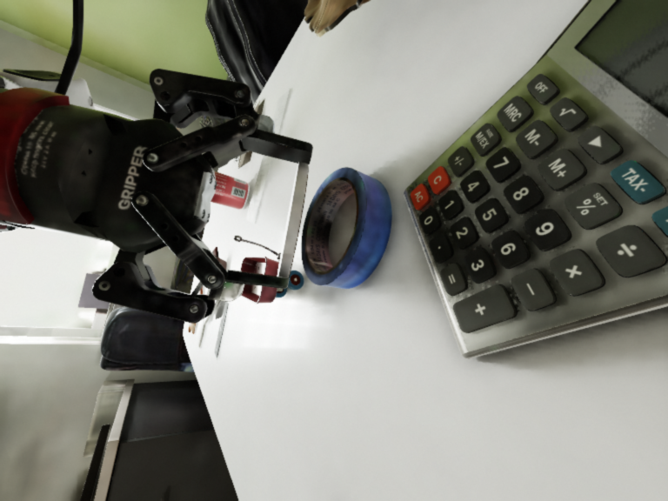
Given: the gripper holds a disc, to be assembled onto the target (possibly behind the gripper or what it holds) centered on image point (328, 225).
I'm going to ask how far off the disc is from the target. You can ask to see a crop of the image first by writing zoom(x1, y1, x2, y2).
zoom(200, 130, 430, 360)
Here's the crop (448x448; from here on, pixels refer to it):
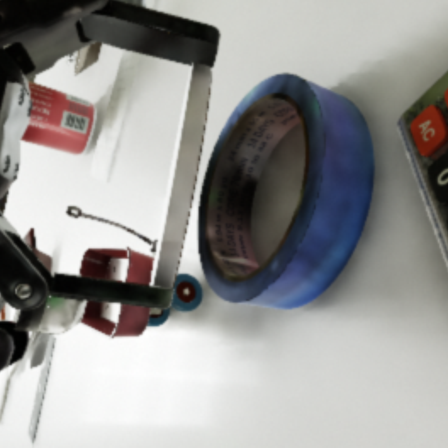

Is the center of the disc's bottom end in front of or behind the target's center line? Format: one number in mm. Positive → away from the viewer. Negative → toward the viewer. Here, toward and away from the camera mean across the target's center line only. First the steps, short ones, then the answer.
Leading end at [187, 188], target at [249, 186]
Gap along the axis ≈ 20.8 mm
Pushed straight on, it lands at [230, 199]
Its miss has a component of 15.6 px away from the viewer
Scale that way ≈ 1.1 px/mm
Offset = 15.6 / 1.1 = 14.2 mm
Answer: 14.2

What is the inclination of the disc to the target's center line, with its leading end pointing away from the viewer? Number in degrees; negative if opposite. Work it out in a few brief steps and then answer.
If it were straight, the disc would be seen about 67° from end-on
It's seen about 87° from end-on
Its rear end leans 87 - 67 = 20° away from the viewer, so its leading end points toward the viewer
Answer: -20

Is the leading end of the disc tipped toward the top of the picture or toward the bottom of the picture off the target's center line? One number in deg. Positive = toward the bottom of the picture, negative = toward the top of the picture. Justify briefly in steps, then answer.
Leading end at [187, 188]
10 mm back along its center line: [163, 183]
If it were straight, that would be at [165, 182]
The difference has a component of 1.9 px toward the bottom of the picture
At about 2.41 px/mm, that's 1.9 / 2.41 = 0.8 mm
Its rear end leans asin(0.8 / 10) = 5° that way, so its leading end points toward the top of the picture
Answer: -5

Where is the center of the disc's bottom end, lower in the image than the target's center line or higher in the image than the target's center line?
lower
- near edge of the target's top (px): [318, 203]
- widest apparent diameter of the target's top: 236 px
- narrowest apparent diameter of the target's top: 115 px
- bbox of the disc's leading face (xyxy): [165, 64, 212, 308]
